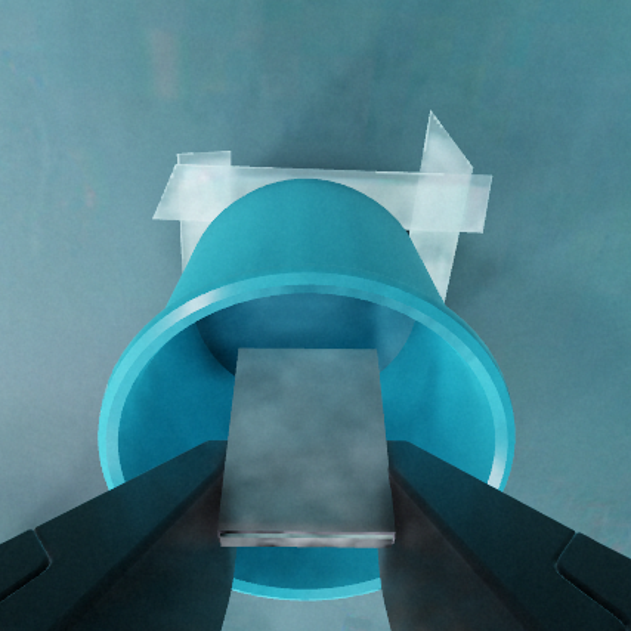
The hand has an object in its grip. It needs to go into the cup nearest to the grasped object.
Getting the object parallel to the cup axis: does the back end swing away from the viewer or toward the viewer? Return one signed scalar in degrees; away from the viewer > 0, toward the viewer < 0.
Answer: -10

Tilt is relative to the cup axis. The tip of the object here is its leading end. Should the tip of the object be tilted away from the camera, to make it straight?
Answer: Yes

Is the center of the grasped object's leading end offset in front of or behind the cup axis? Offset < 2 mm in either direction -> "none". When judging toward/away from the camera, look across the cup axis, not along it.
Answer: In front

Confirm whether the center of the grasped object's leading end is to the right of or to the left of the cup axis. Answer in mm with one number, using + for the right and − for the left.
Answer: 0.2

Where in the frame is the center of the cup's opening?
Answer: [306, 469]

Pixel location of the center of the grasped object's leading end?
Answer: [307, 417]

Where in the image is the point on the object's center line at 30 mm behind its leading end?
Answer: [305, 598]

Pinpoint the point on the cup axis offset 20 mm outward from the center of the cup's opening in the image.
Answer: [307, 559]

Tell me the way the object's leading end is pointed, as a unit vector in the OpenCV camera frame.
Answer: [0.01, -0.73, 0.68]

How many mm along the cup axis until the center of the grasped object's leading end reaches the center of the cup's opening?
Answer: 3.9 mm

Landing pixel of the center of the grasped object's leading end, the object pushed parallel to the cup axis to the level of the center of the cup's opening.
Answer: [306, 403]

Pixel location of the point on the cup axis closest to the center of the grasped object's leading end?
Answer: [306, 484]

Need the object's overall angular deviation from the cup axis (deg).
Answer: 10 degrees
